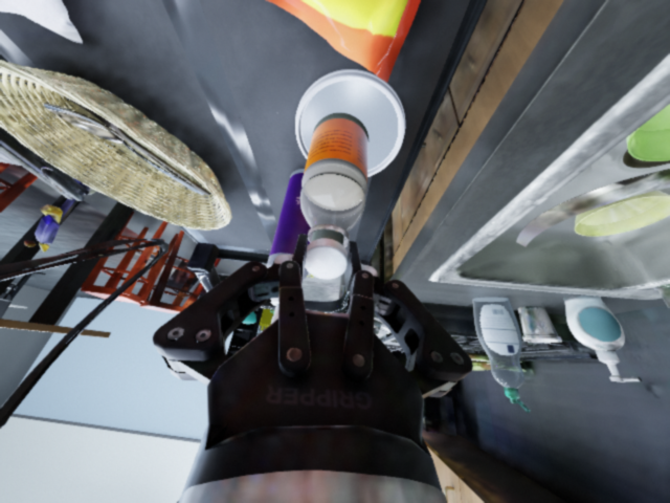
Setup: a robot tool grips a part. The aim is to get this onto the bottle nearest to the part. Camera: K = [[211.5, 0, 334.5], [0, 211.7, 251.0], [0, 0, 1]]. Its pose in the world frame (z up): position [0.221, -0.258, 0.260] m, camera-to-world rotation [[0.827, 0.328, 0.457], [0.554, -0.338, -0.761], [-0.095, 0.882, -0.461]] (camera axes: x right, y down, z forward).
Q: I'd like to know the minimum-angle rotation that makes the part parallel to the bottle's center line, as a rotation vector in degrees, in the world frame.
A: [20, 11, 0]
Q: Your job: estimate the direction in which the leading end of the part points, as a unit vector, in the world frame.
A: [0.19, -0.34, -0.92]
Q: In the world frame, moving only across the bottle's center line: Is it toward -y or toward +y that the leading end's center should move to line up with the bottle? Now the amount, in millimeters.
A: +y, 0.1 mm
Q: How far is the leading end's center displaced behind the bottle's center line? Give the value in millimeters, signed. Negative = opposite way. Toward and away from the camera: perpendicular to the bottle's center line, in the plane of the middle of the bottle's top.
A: -0.2
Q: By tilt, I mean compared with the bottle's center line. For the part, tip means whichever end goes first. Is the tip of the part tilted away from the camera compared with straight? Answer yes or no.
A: yes
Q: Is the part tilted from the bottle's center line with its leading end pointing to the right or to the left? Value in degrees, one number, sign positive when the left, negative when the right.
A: 0.0
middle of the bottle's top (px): [328, 240]
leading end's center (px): [326, 256]
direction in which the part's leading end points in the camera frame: [0.05, -0.64, 0.77]
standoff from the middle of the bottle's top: 14.3 mm
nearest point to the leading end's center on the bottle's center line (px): [326, 256]
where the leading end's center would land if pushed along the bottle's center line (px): [328, 240]
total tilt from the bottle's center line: 23.0 degrees
